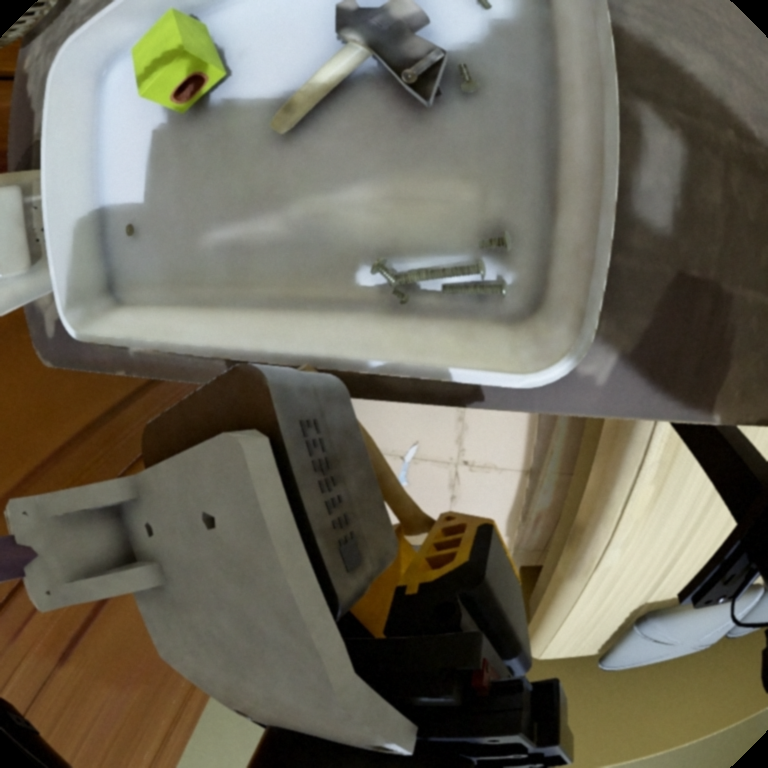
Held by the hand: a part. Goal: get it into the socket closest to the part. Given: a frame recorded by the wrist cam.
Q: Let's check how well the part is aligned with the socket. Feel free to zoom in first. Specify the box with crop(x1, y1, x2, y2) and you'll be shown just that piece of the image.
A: crop(0, 0, 460, 460)
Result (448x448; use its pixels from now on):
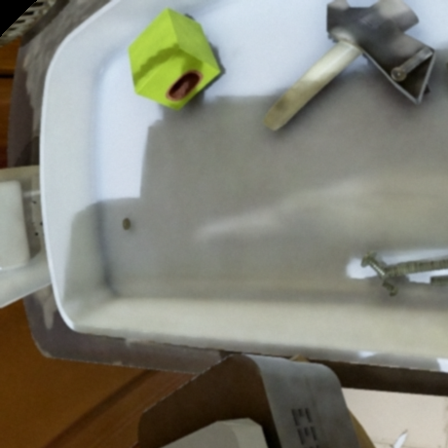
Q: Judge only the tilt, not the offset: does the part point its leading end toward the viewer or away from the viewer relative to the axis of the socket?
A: toward
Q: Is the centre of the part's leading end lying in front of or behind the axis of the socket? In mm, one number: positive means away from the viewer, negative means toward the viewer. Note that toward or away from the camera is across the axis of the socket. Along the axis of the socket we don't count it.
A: 3.6
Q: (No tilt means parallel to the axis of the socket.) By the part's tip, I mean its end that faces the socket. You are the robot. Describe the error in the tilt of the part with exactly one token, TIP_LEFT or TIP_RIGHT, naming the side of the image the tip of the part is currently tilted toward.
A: TIP_LEFT
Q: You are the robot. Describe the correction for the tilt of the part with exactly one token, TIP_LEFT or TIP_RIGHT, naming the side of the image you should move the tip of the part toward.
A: TIP_RIGHT
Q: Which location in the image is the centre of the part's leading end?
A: (292, 358)
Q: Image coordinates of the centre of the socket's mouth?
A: (184, 85)
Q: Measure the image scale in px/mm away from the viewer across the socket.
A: 1.6
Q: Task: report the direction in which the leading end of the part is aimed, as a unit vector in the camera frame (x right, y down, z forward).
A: [-0.49, -0.78, -0.39]
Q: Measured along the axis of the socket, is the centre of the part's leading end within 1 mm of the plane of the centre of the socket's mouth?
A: no
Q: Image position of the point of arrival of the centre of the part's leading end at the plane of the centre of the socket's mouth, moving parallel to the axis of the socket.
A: (185, 91)
